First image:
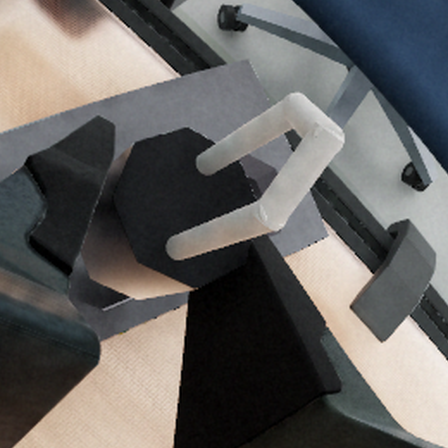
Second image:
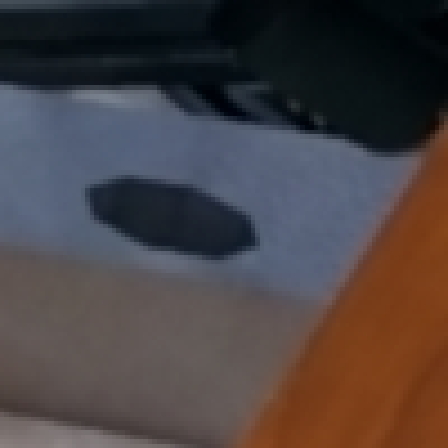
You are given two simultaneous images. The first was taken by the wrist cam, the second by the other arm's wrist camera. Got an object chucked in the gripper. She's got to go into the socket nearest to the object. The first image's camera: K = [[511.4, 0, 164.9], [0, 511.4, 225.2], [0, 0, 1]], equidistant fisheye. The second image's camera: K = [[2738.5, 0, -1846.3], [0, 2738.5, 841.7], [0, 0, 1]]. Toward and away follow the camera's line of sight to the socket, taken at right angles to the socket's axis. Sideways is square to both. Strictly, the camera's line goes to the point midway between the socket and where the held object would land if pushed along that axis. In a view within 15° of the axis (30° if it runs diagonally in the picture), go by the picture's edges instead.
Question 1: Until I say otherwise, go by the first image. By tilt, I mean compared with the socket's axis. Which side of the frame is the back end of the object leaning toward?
Right

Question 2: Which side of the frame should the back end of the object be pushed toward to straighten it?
Left

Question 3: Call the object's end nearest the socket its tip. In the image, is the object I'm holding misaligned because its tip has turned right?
No

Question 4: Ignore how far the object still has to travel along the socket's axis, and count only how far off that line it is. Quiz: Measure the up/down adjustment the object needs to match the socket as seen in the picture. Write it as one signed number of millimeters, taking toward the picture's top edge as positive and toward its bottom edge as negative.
-1.1 mm

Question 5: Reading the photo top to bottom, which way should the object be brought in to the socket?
Toward the bottom

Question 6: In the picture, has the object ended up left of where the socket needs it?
No

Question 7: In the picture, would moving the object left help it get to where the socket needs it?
Yes

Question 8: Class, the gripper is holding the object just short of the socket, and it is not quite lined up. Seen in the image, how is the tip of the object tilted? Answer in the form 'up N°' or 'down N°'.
down 2°
